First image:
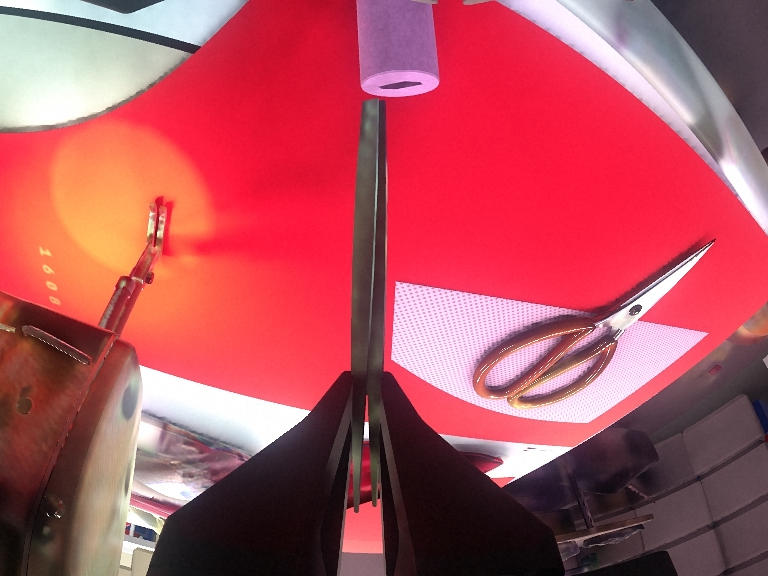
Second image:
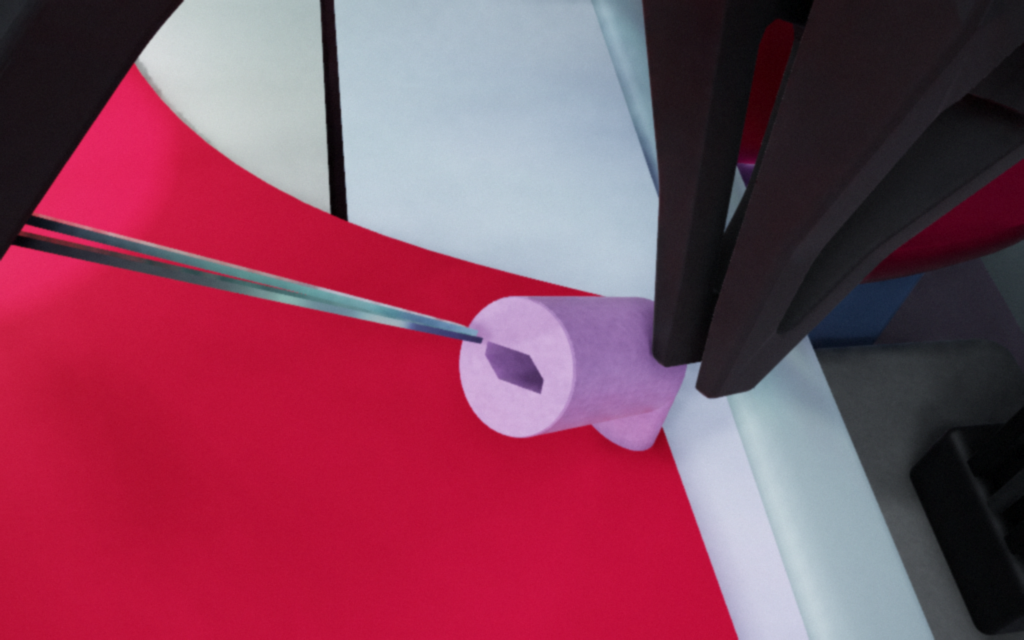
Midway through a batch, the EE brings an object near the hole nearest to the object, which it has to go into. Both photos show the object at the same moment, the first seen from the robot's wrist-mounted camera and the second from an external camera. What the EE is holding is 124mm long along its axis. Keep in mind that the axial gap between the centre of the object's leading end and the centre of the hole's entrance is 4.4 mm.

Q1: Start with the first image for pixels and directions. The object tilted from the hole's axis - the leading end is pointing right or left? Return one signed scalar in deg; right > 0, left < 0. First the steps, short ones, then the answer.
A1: Leading end at (373, 100)
50 mm back along its center line: (368, 271)
If it were straight, that would be at (384, 269)
The difference has a component of 13.6 px left
At about 3.57 px/mm, that's 13.6 / 3.57 = 3.8 mm
Its tail end leans asin(3.8 / 50) = 4° that way, so its leading end points right
Answer: 4

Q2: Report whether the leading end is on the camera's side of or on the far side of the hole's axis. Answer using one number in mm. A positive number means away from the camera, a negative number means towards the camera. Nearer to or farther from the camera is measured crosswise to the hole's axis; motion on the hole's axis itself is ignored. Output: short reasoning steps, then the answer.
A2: The first image: leading end at (373, 100), hole at (400, 85)
The second image: leading end at (468, 333), hole at (513, 367)
Let g be the gap along the axis, d the offset away from the first image's camera, and s the offset to the right in the first image
s ≈ -7.9 mm
In the first image it looks 3.9 mm out along the axis: 0.94 g + 0.33 d + 0.01 s = 3.9
In the second image it looks -6.1 mm across the axis (down is positive): 0.69 d + 0.72 s = -6.1
Solving: g = 4.4 mm, d = -0.6 mm
Answer: -0.6

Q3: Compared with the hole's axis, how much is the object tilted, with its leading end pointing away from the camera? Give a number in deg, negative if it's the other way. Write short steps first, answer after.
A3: If it were straight, the object would be seen about 73° from end-on
It's seen about 64° from end-on
Its tail end leans 73 - 64 = 9° towards the camera, so its leading end points away from the camera
Answer: 9

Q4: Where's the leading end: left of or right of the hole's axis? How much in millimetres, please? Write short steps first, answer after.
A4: Leading end at (373, 100), hole at (400, 85)
Gap along the axis ≈ 4.4 mm
Pushed straight in, it lands at (373, 86)
Its miss has a component of 27.2 px left
Scale that way ≈ 3.43 px/mm
Offset = 27.2 / 3.43 = 7.9 mm
Answer: 7.9 mm left
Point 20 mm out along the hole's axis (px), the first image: (404, 150)
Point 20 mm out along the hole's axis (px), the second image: (433, 375)
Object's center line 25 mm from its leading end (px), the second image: (365, 308)
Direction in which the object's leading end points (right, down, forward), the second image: [0.54, 0.15, 0.83]
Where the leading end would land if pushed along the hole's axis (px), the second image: (485, 332)

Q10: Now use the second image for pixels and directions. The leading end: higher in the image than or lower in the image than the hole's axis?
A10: Higher
